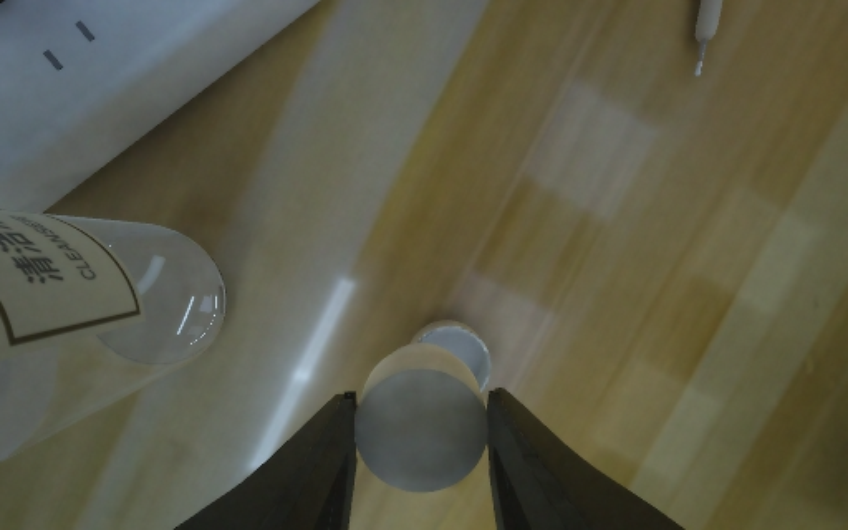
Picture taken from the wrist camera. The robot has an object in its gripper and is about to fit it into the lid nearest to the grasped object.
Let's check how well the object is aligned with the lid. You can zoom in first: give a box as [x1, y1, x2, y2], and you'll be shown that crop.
[290, 210, 540, 460]
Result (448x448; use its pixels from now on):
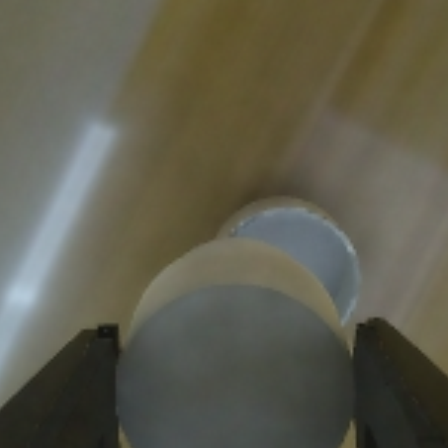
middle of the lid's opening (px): (285, 282)
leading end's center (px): (236, 316)
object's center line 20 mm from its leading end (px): (235, 382)
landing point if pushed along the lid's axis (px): (227, 263)
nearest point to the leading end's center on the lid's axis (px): (308, 340)
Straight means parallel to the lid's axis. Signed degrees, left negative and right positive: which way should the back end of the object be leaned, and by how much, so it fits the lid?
+5°
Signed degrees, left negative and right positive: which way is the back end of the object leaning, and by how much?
-5°
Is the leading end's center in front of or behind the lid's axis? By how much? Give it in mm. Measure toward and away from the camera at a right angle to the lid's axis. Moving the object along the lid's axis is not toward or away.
in front, 8 mm
